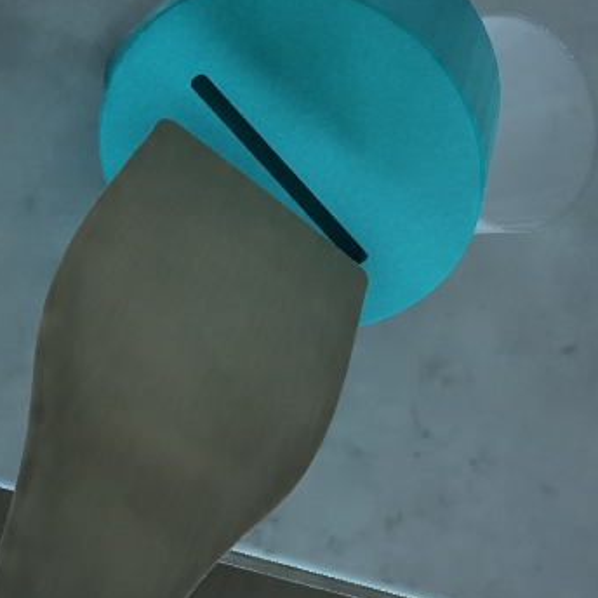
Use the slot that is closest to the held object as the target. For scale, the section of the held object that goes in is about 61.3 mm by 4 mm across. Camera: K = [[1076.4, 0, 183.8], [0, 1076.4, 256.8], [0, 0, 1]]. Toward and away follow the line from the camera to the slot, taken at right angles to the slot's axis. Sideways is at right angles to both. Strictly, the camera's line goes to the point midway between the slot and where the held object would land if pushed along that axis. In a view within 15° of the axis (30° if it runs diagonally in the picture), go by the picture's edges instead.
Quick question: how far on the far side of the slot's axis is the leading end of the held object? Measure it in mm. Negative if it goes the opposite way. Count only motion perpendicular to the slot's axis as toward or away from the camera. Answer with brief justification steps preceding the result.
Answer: Leading end at (268, 196), slot at (280, 171)
Gap along the axis ≈ 19.8 mm
Pushed straight in, it lands at (288, 156)
Its miss has a component of 17.3 px closer to the camera
Scale that way ≈ 3.56 px/mm
Offset = 17.3 / 3.56 = 4.9 mm
Answer: -4.9
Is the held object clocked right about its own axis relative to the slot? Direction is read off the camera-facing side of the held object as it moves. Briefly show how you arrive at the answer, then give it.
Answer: Across its leading end, its midline runs from (174, 122) to (359, 267)
Matched to the slot, that would run from (187, 109) to (345, 278)
So it's rolled about 10° left
Answer: No
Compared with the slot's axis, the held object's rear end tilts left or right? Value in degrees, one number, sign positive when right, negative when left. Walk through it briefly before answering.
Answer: Leading end at (268, 196)
50 mm back along its center line: (205, 325)
If it were straight, that would be at (201, 322)
The difference has a component of 4.4 px right
At about 5.27 px/mm, that's 4.4 / 5.27 = 0.8 mm
Its rear end leans asin(0.8 / 50) = 1° that way, so its leading end points left
Answer: 1
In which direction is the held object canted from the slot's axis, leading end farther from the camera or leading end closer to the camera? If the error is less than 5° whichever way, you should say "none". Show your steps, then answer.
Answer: Leading end at (268, 196)
50 mm back along its center line: (205, 325)
If it were straight, that would be at (201, 322)
The difference has a component of 0.4 px farther from the camera
At about 4.01 px/mm, that's 0.4 / 4.01 = 0.1 mm
Its rear end leans asin(0.1 / 50) = 0° that way
Answer: none
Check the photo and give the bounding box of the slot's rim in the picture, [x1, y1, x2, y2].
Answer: [187, 71, 370, 267]
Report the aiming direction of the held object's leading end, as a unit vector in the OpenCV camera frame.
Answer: [0.30, -0.54, 0.79]
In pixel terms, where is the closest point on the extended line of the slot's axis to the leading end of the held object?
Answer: (259, 211)
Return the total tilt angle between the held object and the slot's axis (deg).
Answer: 1
